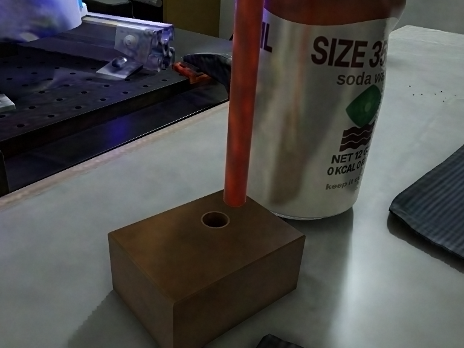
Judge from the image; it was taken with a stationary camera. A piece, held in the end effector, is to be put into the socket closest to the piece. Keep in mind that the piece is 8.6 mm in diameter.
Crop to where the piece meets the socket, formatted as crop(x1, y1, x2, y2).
crop(170, 110, 300, 240)
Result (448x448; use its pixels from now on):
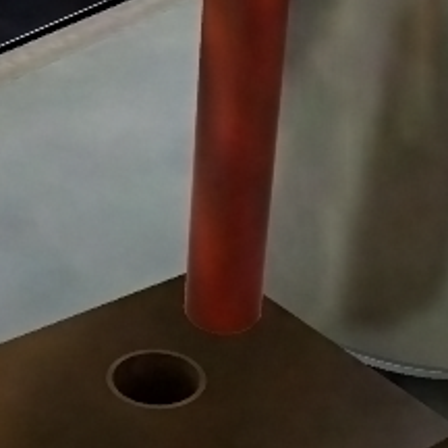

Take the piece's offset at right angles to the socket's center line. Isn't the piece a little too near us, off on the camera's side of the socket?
No

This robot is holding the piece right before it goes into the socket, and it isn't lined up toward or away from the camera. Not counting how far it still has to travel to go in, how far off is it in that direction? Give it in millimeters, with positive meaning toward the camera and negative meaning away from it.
-0.9 mm

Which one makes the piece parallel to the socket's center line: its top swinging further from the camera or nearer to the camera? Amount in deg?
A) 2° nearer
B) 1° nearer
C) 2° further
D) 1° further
C

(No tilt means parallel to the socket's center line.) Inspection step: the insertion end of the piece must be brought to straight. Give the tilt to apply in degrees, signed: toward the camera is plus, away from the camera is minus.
2°

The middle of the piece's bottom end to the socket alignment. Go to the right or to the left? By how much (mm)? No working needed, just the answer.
6.9 mm left

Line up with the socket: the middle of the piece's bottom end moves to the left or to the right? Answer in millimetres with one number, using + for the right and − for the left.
-6.9

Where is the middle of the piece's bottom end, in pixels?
x=222, y=313

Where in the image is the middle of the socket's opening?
x=156, y=378

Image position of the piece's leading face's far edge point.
x=223, y=291

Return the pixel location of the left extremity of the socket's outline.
x=112, y=375

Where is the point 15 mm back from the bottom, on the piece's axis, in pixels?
x=231, y=197

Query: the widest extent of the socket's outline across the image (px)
88

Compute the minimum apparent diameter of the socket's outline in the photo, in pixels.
52

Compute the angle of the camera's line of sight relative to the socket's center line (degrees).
54

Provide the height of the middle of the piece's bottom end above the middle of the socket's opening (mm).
8.8

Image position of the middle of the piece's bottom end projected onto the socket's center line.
x=160, y=313

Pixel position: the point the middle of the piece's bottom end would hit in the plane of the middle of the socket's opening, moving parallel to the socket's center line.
x=217, y=377

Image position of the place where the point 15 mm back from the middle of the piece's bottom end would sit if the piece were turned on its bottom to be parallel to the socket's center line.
x=231, y=195
